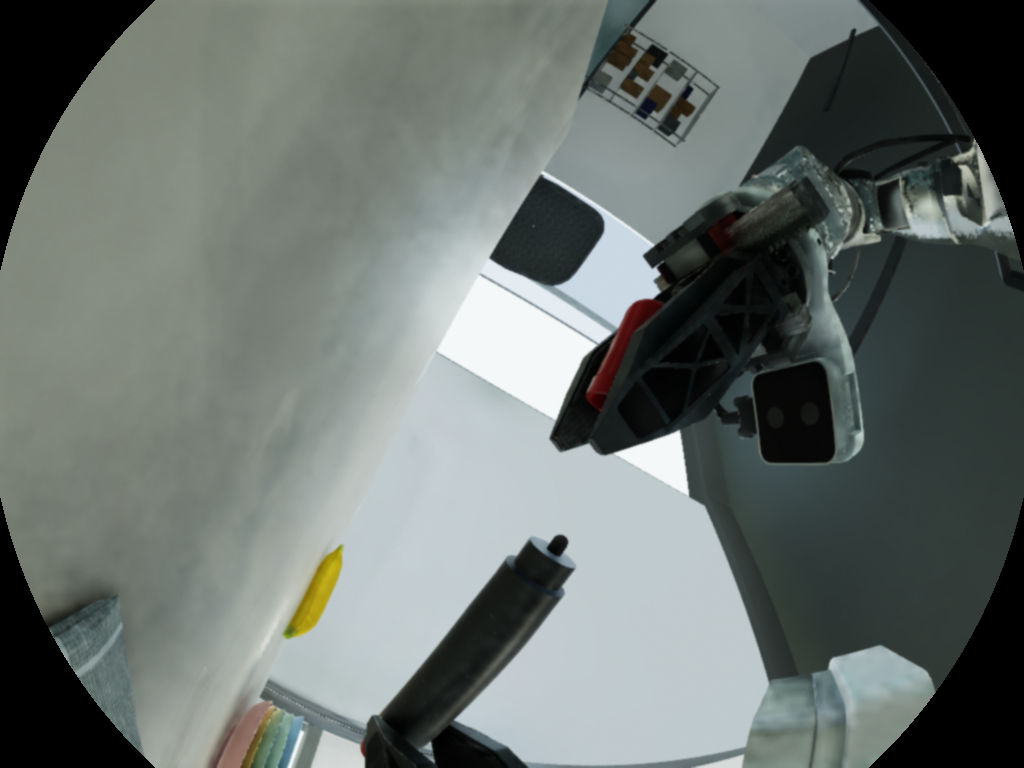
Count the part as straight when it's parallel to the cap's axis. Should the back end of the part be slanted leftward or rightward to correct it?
It should be slanted rightward.
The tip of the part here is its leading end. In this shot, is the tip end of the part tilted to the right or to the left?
It's tilted to the right.
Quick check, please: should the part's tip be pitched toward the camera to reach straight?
No
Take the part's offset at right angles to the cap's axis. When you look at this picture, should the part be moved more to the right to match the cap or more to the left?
left
